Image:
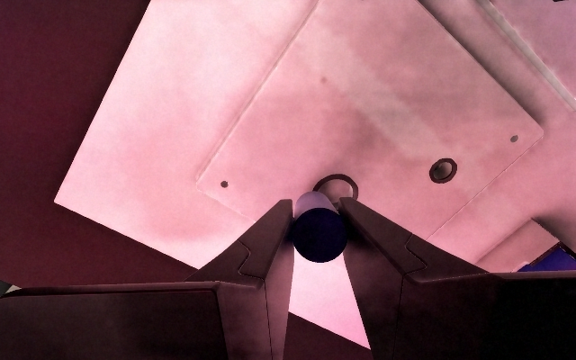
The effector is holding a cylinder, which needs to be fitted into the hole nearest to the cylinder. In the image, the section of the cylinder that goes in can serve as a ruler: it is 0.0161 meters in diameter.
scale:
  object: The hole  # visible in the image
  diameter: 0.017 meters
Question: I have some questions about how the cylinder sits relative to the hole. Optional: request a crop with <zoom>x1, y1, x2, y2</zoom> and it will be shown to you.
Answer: <zoom>200, 120, 440, 360</zoom>
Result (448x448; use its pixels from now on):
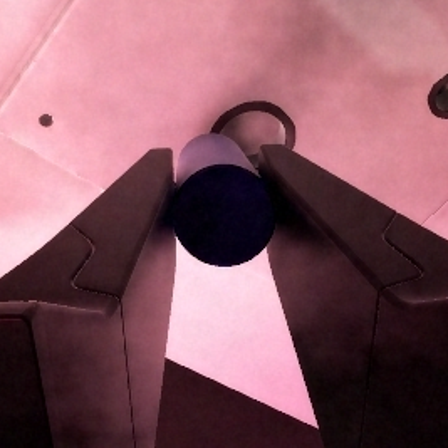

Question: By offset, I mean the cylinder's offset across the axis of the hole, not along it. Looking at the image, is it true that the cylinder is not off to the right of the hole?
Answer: Yes

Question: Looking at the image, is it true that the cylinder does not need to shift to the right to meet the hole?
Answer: No

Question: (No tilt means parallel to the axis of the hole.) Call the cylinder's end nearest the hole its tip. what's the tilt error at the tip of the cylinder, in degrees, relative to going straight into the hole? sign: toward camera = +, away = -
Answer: -25°

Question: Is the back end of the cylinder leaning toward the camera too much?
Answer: Yes

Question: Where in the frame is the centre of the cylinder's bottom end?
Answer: [211, 166]

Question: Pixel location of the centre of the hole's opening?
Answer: [252, 142]

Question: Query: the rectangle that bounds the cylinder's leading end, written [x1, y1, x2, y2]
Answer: [177, 133, 245, 200]

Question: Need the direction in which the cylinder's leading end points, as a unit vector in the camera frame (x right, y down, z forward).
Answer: [0.04, -0.06, 1.00]

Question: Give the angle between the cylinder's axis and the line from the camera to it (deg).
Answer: 9

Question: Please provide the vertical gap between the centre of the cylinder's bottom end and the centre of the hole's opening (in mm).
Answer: 7.4

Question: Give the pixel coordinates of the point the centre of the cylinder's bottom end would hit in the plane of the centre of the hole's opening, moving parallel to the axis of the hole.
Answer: [207, 150]

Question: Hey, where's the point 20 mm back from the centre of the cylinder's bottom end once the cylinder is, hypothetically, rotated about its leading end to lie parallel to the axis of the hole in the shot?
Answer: [223, 219]

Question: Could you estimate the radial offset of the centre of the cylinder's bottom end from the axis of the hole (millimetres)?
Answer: 11.1
